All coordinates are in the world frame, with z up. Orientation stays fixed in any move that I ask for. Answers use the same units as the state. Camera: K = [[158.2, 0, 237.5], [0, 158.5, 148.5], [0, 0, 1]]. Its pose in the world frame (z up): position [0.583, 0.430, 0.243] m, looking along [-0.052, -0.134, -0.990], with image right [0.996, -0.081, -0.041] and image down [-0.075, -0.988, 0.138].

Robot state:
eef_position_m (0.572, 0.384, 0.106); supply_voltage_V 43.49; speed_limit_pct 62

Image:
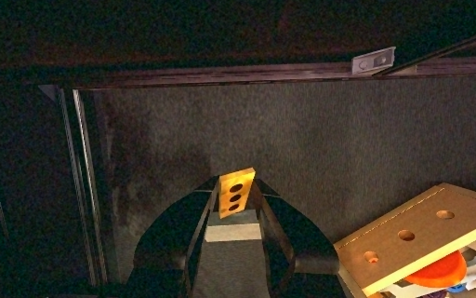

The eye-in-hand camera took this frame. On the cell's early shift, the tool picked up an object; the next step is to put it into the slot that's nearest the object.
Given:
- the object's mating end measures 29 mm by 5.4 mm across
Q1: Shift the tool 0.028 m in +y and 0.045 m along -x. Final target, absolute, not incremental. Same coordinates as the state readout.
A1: (0.527, 0.412, 0.106)
